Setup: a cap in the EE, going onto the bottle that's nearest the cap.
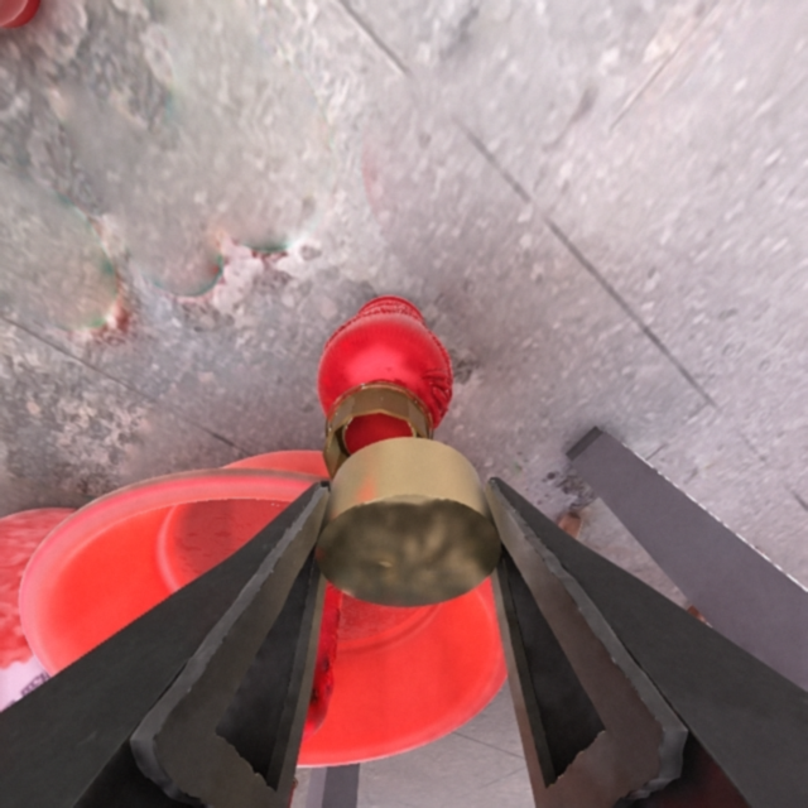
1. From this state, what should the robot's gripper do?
Swing the cap's tail end 6° toward the camera, pivoting on its leading end. Move the cap 10.6 mm left and 1.0 mm away from the camera. Then slide it straight on.

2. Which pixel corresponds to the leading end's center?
(406, 495)

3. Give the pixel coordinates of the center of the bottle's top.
(377, 458)

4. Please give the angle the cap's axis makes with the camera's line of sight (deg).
47°

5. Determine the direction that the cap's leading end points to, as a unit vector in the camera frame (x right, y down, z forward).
[-0.02, -0.51, 0.86]

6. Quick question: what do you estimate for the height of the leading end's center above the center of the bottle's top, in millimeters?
22.0 mm

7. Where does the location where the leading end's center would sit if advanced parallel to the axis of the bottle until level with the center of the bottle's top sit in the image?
(404, 456)

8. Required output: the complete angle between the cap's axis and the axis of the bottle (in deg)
7°
